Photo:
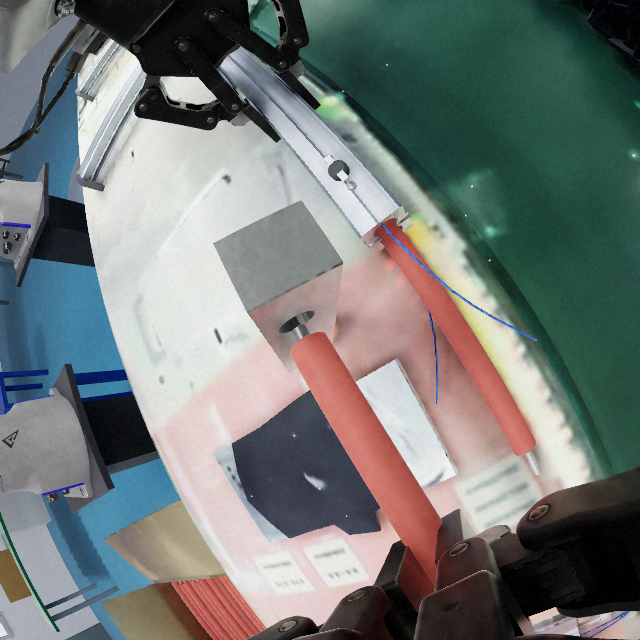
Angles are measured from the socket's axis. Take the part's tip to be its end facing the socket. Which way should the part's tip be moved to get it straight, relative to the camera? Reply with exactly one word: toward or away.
toward

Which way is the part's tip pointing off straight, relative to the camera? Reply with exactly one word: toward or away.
away

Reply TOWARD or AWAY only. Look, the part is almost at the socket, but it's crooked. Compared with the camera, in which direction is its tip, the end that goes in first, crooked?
AWAY

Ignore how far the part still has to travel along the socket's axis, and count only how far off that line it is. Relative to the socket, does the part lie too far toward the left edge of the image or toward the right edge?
It lies too far toward the left edge.

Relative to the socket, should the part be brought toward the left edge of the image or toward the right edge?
It should be brought toward the right edge.

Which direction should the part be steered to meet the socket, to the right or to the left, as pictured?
It should be steered to the right.

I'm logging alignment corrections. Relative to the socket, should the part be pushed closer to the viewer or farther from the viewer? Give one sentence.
It should be pushed farther from the viewer.

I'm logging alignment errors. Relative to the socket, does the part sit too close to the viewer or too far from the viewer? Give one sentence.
It sits too close to the viewer.

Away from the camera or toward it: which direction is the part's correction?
Away from the camera.
